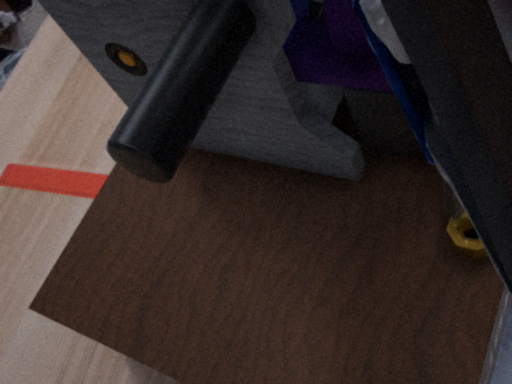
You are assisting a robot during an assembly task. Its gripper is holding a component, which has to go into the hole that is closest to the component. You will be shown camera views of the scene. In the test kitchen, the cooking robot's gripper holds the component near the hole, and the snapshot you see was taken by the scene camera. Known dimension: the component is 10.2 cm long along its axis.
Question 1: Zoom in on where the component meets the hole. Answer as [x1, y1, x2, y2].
[390, 170, 510, 290]
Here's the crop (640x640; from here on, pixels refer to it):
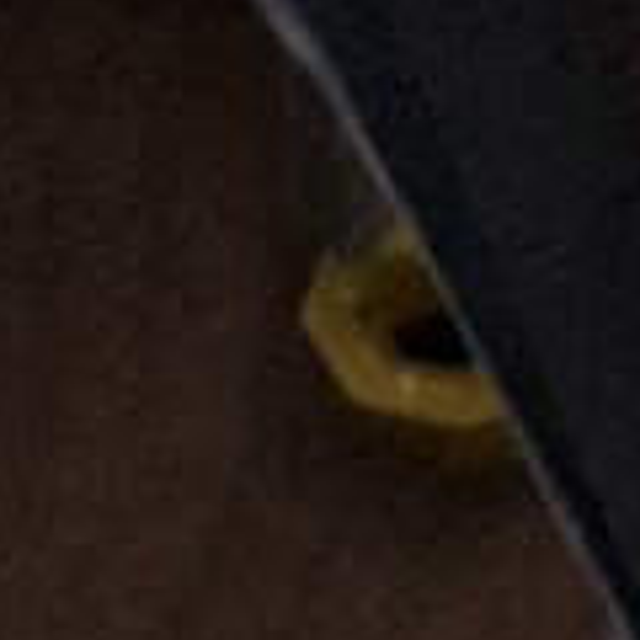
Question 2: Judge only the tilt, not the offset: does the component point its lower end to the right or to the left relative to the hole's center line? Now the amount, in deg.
1° left
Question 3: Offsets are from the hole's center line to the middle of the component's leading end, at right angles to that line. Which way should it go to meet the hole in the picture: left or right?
Right
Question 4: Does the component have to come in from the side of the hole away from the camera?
Yes
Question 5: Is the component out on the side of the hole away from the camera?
Yes
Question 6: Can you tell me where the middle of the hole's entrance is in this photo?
(443, 304)
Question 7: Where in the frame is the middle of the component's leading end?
(355, 255)
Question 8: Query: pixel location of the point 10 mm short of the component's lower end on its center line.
(350, 179)
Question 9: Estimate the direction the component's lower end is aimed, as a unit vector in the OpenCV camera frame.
[0.33, 0.50, 0.80]
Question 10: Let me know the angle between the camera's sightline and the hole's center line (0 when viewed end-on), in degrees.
27
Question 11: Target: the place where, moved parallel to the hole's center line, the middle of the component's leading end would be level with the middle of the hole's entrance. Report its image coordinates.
(356, 263)
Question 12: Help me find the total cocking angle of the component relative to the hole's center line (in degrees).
1
